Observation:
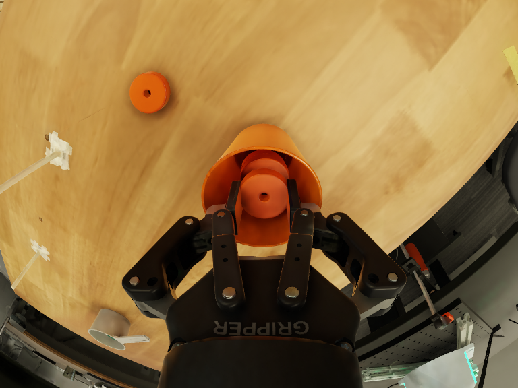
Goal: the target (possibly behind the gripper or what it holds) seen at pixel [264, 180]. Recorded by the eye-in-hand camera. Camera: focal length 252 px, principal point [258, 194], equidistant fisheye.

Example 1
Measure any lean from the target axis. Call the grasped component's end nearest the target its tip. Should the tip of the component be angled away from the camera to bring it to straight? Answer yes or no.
no
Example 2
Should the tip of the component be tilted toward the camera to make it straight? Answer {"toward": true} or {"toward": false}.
{"toward": true}
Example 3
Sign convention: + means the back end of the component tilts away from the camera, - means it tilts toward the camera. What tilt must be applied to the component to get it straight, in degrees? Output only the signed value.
+4
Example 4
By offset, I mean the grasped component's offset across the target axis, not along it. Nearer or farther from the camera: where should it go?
nearer
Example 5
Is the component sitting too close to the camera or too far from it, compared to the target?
Too far
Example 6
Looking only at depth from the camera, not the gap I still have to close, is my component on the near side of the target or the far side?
It's on the far side.
